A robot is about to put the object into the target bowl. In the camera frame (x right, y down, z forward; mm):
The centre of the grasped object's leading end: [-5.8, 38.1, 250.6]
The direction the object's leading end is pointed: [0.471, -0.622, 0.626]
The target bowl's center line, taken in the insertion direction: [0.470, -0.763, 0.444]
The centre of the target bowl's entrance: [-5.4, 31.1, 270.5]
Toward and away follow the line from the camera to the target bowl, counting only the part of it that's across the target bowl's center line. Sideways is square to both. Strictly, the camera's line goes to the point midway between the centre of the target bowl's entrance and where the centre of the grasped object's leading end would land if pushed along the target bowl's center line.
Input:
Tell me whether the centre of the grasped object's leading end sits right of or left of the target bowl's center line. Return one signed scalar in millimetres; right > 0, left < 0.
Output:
4.2

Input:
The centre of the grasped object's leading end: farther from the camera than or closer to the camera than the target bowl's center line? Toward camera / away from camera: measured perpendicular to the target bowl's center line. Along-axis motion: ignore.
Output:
Closer

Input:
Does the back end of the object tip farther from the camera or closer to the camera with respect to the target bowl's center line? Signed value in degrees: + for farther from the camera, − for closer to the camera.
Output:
-12.7

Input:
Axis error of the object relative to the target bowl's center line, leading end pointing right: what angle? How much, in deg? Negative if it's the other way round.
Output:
3.6
